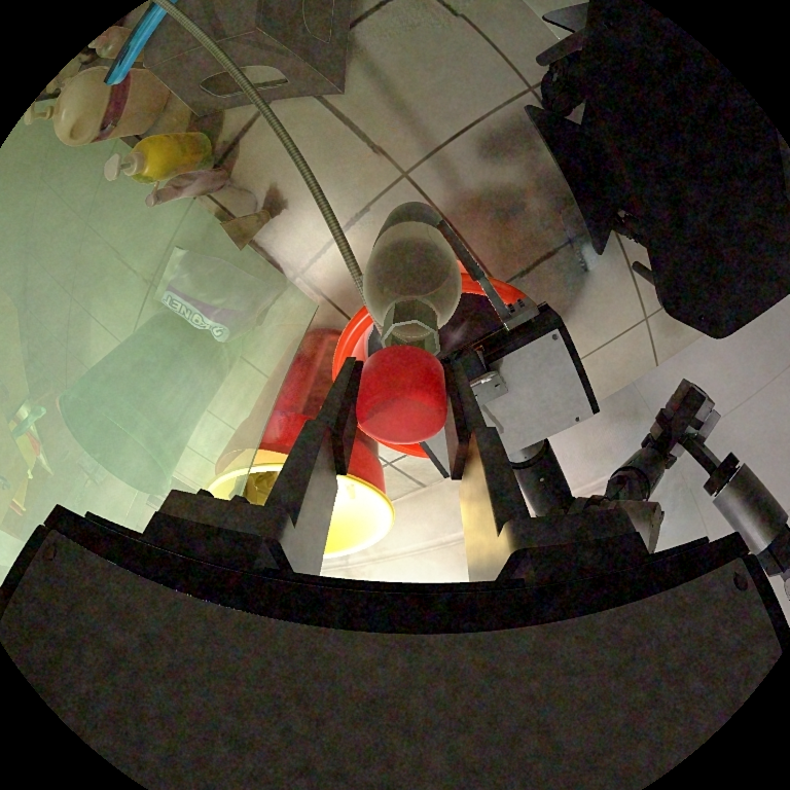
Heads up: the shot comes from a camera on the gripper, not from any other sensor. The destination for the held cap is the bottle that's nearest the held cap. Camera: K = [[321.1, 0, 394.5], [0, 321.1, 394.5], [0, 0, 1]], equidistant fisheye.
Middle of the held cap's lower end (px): [403, 374]
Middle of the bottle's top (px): [410, 345]
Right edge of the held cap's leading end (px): [442, 375]
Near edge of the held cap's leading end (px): [403, 342]
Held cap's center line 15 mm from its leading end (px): [401, 403]
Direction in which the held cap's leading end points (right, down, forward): [0.05, -0.73, 0.68]
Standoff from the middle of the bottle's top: 19 mm
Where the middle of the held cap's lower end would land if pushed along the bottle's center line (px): [404, 346]
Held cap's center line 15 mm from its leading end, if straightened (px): [402, 401]
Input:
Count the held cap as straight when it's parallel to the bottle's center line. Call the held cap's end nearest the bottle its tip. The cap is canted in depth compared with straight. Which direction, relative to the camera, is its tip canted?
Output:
Toward the camera
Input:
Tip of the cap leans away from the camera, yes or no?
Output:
No
